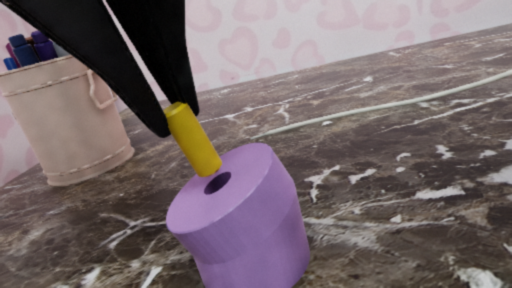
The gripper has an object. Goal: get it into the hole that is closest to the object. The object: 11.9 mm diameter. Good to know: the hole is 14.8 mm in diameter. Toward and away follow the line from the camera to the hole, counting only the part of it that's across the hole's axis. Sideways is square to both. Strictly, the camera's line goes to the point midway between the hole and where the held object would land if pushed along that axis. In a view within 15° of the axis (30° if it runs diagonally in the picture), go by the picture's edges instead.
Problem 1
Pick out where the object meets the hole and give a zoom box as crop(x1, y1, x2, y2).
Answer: crop(120, 60, 280, 220)
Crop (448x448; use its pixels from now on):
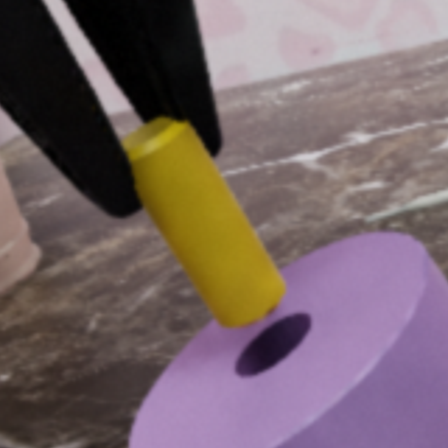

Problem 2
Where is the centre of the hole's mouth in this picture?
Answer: (273, 344)

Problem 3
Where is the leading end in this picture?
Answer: (255, 308)

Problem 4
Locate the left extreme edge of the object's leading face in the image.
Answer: (221, 329)

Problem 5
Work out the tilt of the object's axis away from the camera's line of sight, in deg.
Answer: 65°

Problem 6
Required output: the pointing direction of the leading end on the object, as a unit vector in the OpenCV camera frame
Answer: [0.42, 0.80, 0.42]

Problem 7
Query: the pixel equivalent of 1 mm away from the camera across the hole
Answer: 2.4

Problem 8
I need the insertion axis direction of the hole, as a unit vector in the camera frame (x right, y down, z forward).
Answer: [0.53, 0.77, 0.36]

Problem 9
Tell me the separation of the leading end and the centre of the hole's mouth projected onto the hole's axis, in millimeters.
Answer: 8.2 mm

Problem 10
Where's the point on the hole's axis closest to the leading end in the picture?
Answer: (243, 306)

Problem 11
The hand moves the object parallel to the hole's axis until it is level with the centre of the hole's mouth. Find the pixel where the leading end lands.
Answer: (285, 346)

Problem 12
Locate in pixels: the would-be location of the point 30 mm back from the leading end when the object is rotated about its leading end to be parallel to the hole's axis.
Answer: (133, 153)

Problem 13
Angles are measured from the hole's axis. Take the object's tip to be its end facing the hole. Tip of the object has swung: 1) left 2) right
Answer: 1

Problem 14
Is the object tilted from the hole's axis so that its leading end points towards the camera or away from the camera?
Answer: Away

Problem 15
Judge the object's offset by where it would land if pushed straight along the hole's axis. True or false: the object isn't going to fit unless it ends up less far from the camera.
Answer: False

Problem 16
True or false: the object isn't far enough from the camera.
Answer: True

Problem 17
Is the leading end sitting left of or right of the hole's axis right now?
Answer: Right

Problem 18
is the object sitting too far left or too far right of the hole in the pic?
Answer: too far right

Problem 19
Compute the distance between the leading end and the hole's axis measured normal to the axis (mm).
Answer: 4.2 mm

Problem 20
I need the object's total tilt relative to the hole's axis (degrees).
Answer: 8°
